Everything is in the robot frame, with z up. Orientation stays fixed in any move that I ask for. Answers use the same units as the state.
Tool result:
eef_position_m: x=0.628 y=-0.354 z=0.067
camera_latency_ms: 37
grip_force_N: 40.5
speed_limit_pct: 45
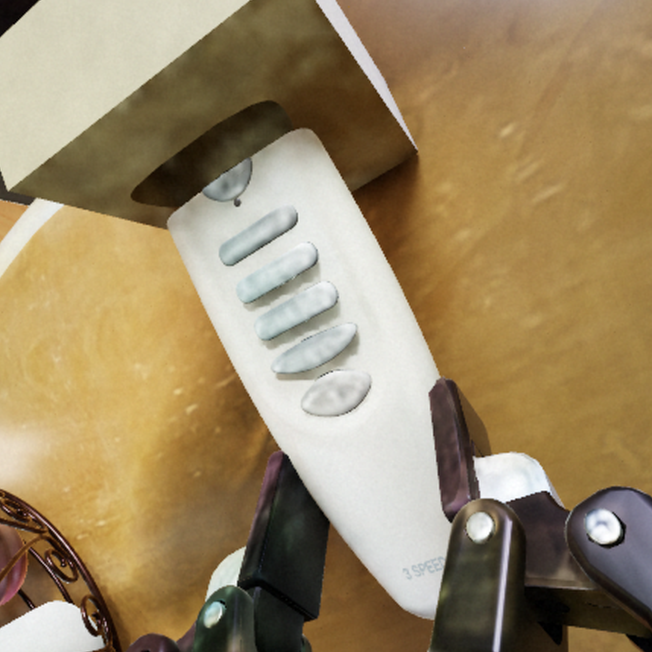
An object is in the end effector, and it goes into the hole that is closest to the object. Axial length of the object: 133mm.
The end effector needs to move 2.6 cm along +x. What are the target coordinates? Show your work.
Now at x=0.628 y=-0.354 z=0.067
Move by x=0.026 y=0.000 z=0.000
x: 0.628 + 0.026 = 0.654
y: -0.354 + 0.000 = -0.354
z: 0.067 + 0.000 = 0.067
=> x=0.654 y=-0.354 z=0.067
